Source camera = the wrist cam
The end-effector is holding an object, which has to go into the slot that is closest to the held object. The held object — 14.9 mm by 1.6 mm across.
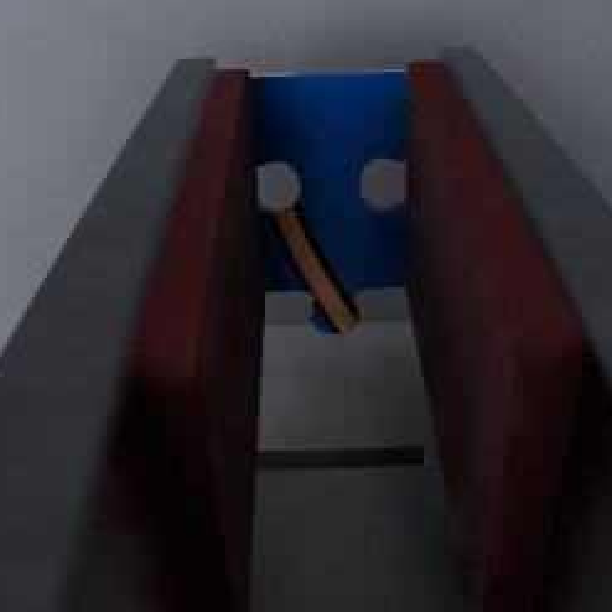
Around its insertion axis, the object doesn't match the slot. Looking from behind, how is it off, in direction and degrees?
Clockwise by 3°
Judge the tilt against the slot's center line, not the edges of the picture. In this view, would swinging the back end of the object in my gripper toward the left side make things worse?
Yes
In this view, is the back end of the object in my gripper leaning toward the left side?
Yes
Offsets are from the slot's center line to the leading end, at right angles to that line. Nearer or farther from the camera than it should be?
farther
